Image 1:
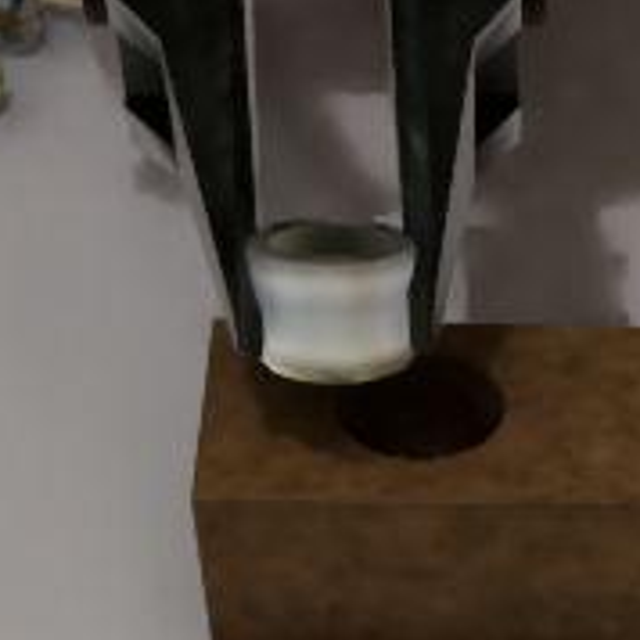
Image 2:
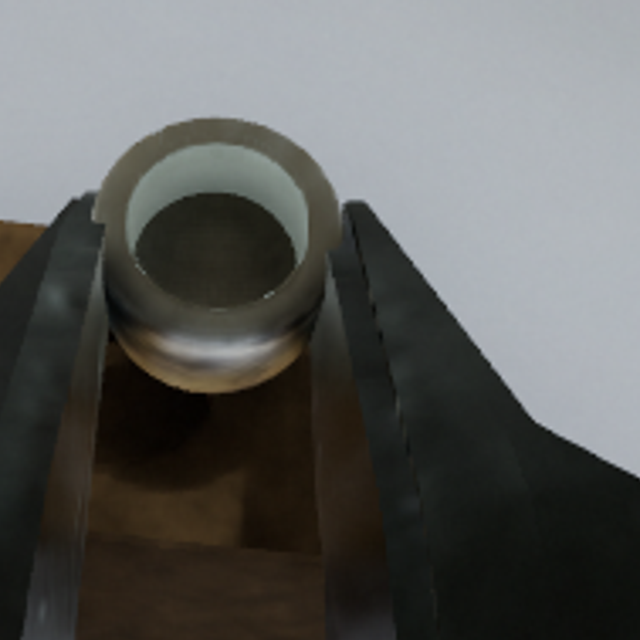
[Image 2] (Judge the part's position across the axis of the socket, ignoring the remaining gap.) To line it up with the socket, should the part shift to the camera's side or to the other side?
the camera's side

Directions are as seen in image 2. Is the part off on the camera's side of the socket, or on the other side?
the other side

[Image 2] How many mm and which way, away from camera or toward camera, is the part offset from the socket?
1.5 mm away from the camera.

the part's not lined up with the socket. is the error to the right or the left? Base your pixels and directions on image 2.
to the right

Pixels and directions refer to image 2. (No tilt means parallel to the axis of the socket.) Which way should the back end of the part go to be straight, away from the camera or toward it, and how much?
Away from the camera, 19 degrees.
